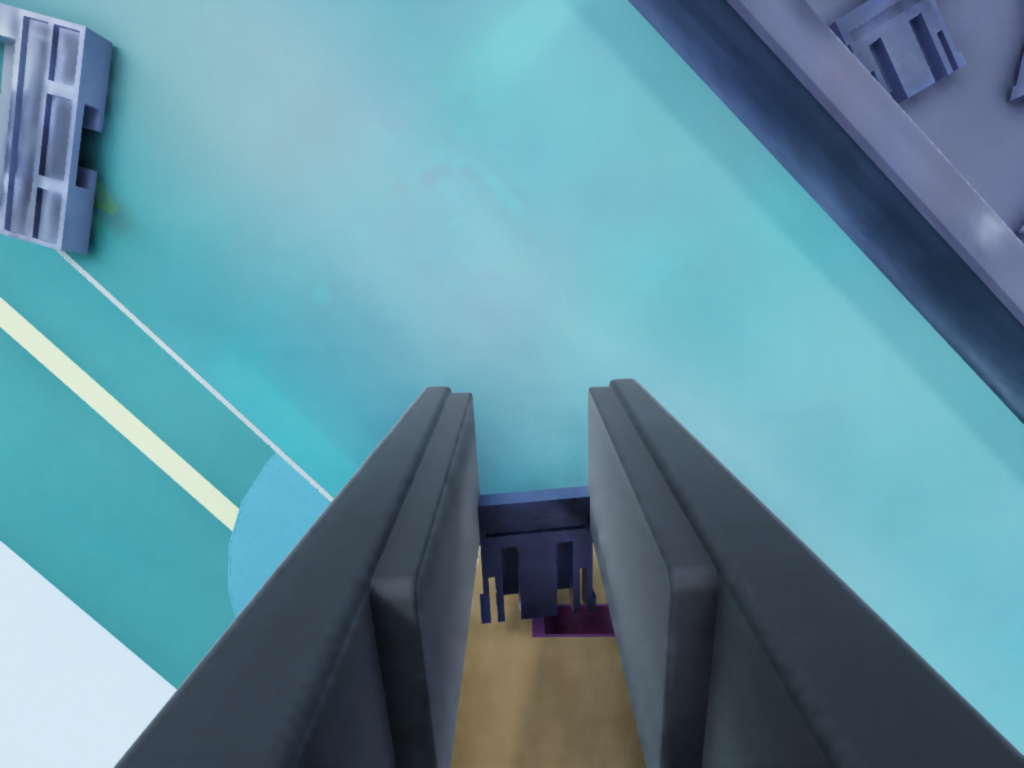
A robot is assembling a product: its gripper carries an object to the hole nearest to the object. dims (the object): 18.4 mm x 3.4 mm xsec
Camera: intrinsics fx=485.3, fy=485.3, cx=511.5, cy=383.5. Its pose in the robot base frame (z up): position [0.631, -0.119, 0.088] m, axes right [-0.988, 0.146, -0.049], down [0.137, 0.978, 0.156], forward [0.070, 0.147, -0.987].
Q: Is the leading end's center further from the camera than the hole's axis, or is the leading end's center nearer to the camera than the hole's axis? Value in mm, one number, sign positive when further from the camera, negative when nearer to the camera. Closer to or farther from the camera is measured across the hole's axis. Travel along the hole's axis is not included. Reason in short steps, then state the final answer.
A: Leading end at (537, 609), hole at (610, 619)
Gap along the axis ≈ 4.1 mm
Pushed straight in, it lands at (538, 633)
Its miss has a component of 17.0 px nearer to the camera
Scale that way ≈ 3.88 px/mm
Offset = 17.0 / 3.88 = 4.4 mm
Answer: -4.4

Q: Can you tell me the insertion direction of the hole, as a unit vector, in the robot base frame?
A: [0.11, 0.99, 0.00]

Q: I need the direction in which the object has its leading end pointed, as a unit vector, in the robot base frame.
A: [0.11, 0.99, -0.12]

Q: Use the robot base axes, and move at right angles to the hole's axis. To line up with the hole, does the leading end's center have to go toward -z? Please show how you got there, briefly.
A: Move to the right ≈ 12.0 mm, along [-0.99, 0.11, 0.07]
Move further from the camera ≈ 4.4 mm, along [-0.07, 0.01, -1.00]
z: 12.0 × 0.07 + 4.4 × -1.0 = -3.6 mm
Answer: yes

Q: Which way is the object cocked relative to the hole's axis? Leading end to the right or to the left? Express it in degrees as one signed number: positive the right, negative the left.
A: 0

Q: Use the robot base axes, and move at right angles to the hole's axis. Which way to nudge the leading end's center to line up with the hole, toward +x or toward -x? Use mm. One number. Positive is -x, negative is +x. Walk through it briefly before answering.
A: Move to the right ≈ 12.0 mm, along [-0.99, 0.11, 0.07]
Move further from the camera ≈ 4.4 mm, along [-0.07, 0.01, -1.00]
x: 12.0 × -0.99 + 4.4 × -0.07 = -12.2 mm
Answer: 12.2

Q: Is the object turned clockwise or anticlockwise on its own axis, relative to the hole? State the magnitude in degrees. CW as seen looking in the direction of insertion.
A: anticlockwise, 8°

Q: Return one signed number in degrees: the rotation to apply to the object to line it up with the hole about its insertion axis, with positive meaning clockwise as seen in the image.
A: 8

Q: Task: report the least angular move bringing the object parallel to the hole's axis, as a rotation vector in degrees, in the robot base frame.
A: [7, -1, 0]

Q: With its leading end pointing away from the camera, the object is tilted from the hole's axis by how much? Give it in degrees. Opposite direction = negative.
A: 7

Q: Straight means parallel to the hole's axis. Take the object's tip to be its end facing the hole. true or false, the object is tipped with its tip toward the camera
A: false

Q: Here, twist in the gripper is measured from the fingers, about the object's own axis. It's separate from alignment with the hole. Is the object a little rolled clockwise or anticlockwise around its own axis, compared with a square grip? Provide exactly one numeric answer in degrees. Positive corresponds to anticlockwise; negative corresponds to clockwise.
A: 7
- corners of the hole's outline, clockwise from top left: (543, 606), (671, 605), (684, 633), (544, 634)
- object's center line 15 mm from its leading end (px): (535, 528)
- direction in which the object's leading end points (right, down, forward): [0.04, 0.96, 0.27]
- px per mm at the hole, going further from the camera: 3.8
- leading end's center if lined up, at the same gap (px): (610, 596)
